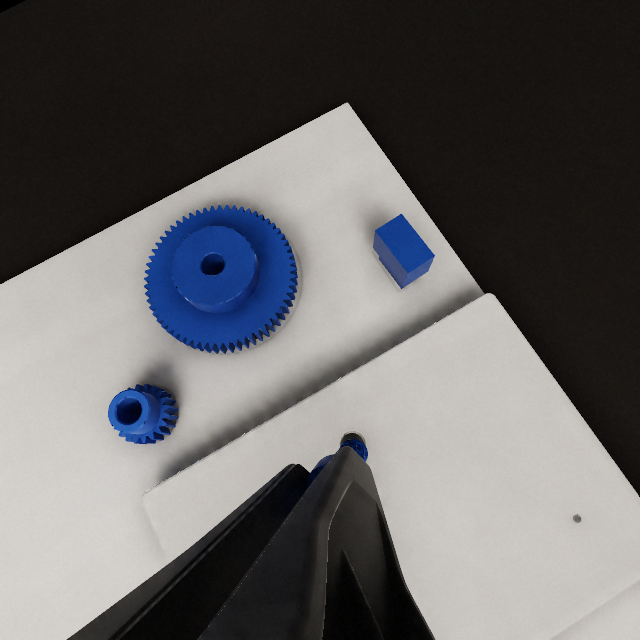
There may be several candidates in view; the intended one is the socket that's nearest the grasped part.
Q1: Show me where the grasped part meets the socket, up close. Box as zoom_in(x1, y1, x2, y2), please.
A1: zoom_in(310, 390, 410, 490)
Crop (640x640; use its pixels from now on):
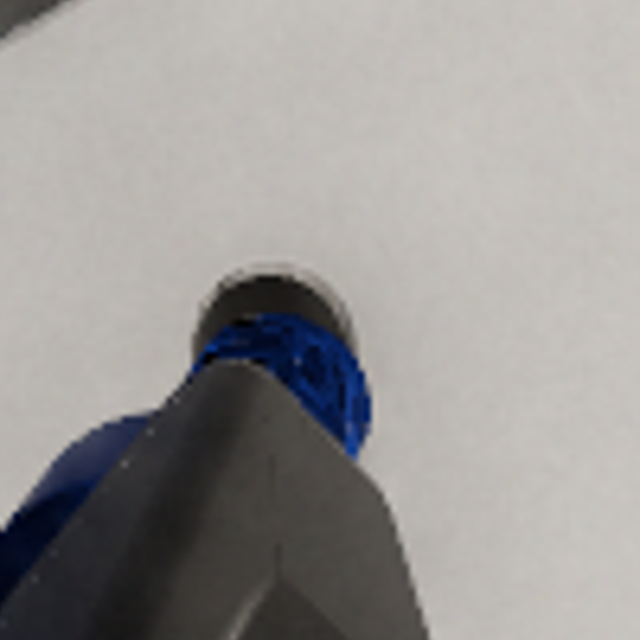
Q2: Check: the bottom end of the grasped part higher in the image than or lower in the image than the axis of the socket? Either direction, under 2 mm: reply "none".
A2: Lower
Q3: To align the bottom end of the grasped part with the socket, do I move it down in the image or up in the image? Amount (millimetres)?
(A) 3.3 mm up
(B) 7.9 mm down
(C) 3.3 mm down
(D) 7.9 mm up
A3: A
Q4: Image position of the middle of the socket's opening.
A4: (273, 345)
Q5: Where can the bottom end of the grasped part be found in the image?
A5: (281, 400)
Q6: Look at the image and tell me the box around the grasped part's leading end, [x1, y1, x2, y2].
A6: [192, 310, 371, 489]
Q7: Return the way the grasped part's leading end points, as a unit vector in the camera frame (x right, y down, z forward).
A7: [0.25, -0.07, 0.96]
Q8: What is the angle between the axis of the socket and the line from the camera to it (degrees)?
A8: 2
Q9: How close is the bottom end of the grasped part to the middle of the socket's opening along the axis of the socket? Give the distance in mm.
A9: Can't tell exactly from nearly end-on: probably 23 to 42 mm. A side view would settle it.
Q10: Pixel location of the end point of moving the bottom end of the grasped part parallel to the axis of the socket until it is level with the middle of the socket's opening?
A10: (272, 407)
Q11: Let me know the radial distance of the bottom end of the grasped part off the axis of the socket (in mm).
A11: 3.3
